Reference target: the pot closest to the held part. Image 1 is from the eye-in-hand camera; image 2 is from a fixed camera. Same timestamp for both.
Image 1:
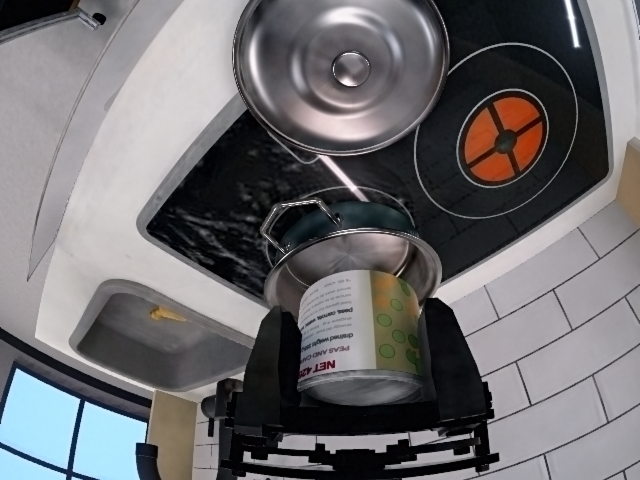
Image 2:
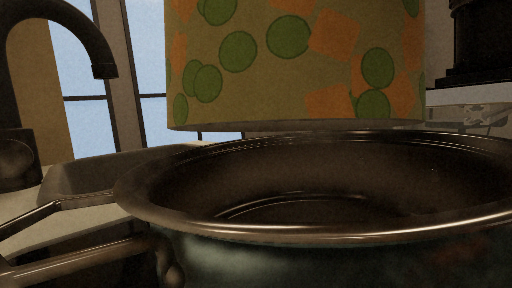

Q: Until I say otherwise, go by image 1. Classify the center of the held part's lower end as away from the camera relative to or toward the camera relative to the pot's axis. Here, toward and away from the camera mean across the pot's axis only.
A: away
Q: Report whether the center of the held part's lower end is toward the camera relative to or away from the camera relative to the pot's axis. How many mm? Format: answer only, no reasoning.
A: away, 5.0 mm
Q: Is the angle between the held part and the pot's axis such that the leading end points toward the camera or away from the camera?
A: away
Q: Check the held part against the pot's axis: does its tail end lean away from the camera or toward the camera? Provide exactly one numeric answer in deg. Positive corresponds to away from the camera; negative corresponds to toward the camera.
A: -5
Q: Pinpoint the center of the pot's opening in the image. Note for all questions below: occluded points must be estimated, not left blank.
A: [355, 295]
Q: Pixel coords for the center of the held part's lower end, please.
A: [359, 310]
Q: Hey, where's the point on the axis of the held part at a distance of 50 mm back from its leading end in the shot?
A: [361, 395]
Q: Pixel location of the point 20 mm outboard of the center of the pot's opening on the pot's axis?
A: [360, 326]
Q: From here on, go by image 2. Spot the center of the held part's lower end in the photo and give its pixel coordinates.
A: [288, 128]
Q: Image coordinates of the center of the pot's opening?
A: [305, 149]
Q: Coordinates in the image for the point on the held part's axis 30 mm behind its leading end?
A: [286, 22]
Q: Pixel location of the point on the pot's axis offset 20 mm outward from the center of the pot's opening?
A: [300, 79]
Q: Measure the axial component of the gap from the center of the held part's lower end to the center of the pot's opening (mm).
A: 6.6 mm
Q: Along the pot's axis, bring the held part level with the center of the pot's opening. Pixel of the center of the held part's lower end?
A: [289, 151]
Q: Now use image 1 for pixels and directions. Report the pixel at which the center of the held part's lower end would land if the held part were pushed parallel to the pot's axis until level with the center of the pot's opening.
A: [357, 300]
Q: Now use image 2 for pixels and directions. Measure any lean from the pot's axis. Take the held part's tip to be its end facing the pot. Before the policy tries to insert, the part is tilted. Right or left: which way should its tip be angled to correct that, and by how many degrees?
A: Right, 3 degrees
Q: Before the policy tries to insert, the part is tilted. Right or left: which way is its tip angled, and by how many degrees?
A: Left, 3 degrees
